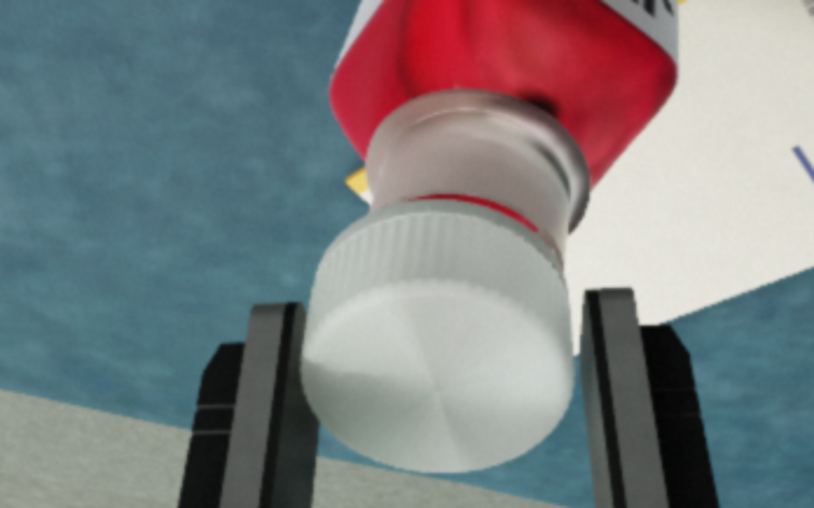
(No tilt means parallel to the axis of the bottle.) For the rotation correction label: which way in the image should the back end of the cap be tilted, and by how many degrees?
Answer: Left, 5.9°
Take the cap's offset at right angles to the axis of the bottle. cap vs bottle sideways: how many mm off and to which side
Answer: 2.1 mm, left
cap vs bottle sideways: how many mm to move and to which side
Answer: 2.1 mm, right
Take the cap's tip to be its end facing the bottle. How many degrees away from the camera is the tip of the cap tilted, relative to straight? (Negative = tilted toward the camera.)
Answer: 9.6°
